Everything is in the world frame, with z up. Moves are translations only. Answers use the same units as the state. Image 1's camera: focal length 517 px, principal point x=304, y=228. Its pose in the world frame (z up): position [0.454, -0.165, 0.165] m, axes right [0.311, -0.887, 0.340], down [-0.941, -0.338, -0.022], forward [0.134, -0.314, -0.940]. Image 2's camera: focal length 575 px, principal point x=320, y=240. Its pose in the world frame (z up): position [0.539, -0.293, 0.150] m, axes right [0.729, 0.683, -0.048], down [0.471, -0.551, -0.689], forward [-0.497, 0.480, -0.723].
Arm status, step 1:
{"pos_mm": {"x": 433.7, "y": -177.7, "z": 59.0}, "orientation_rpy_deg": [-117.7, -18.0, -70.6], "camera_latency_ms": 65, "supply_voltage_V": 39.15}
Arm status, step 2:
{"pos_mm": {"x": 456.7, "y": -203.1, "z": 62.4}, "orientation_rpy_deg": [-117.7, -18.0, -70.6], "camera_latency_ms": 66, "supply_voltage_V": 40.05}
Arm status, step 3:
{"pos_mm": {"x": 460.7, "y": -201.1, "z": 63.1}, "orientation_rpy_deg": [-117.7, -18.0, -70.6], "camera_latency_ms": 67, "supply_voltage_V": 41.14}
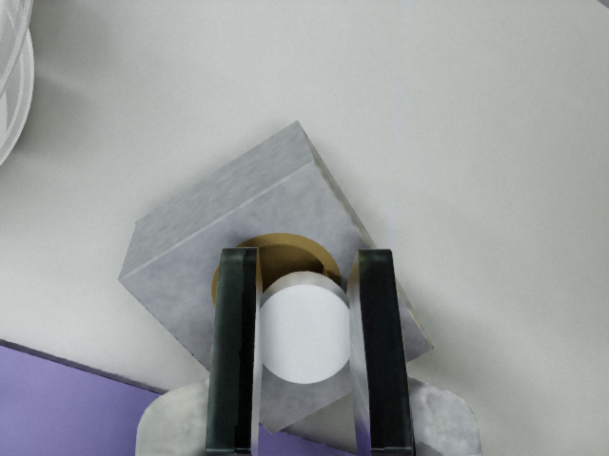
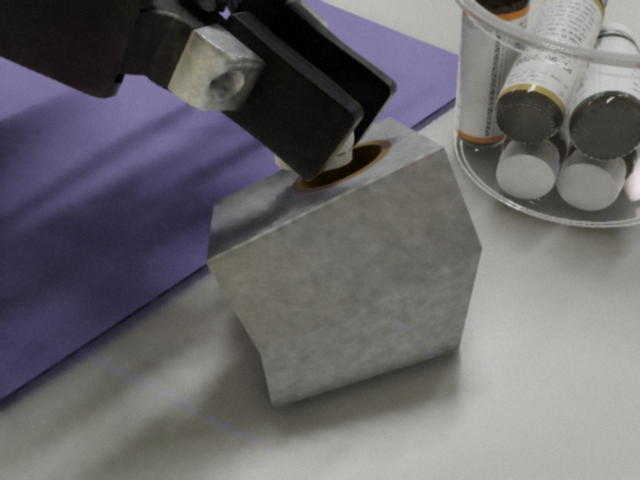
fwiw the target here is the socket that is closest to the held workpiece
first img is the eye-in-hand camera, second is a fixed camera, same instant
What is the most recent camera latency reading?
67 ms
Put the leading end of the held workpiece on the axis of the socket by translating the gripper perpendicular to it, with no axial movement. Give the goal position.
{"x": 461.4, "y": -194.4, "z": 63.5}
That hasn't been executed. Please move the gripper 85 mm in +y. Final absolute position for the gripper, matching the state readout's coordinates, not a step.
{"x": 460.7, "y": -116.1, "z": 63.1}
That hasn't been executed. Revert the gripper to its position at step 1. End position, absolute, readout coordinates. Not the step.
{"x": 433.7, "y": -177.7, "z": 59.0}
